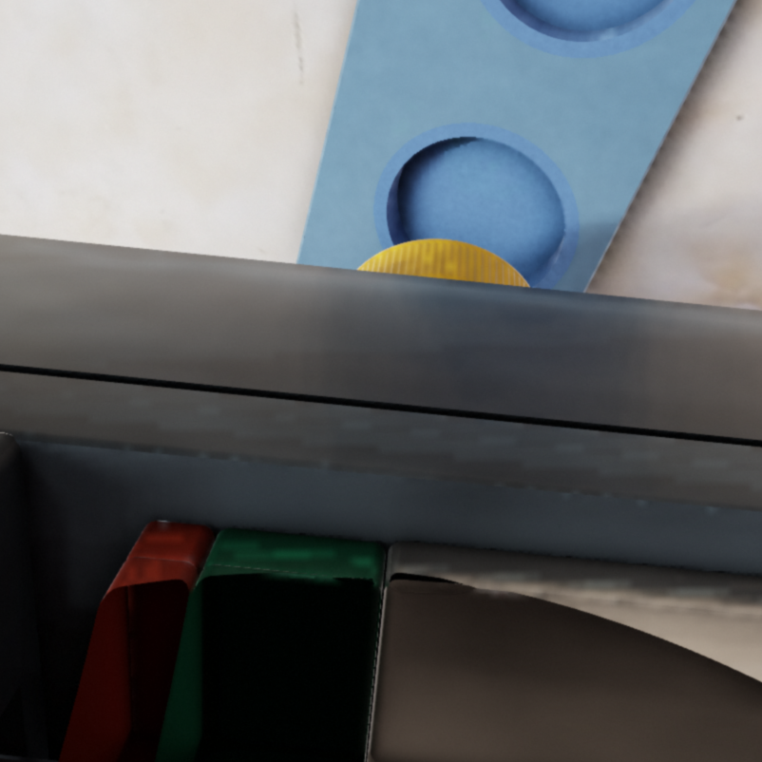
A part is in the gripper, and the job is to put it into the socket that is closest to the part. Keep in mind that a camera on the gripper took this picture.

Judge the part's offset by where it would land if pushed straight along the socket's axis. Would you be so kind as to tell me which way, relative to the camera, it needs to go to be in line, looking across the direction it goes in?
Toward the camera

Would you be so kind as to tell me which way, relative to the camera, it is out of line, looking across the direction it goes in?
Away from the camera

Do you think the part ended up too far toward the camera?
No

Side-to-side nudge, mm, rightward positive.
-1.8 mm

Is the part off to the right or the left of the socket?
It's off to the right.

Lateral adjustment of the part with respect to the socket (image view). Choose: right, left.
Left

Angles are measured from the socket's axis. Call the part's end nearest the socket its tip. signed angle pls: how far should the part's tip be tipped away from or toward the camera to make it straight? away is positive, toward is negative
-5°

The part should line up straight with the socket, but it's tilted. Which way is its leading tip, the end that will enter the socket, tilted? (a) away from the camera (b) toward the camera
a

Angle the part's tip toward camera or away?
toward

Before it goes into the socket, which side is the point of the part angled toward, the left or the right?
It's angled toward the left.
